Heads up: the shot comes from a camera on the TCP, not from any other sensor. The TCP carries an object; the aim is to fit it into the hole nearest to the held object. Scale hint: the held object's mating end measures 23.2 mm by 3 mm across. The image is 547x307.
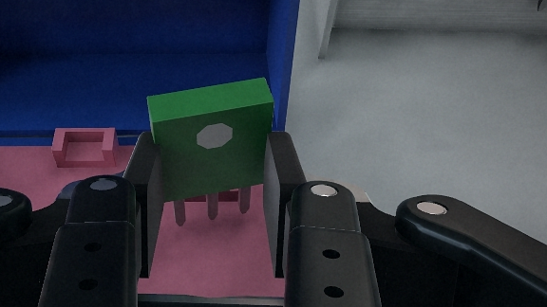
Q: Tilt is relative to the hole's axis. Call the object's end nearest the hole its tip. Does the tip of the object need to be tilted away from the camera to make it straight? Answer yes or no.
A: yes
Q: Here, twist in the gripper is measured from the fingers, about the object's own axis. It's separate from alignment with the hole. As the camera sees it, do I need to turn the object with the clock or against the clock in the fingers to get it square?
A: with
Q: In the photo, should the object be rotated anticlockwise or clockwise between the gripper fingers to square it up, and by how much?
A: It should be rotated 14° clockwise between the fingers.
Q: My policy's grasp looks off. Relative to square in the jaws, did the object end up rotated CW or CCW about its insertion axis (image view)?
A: CCW
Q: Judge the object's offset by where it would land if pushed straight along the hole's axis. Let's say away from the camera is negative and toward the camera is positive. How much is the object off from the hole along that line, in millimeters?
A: +10 mm
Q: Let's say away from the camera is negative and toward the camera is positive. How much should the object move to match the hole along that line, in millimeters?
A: -10 mm
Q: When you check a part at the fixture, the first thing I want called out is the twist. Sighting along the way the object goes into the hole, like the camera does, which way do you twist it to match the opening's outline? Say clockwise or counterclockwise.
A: clockwise
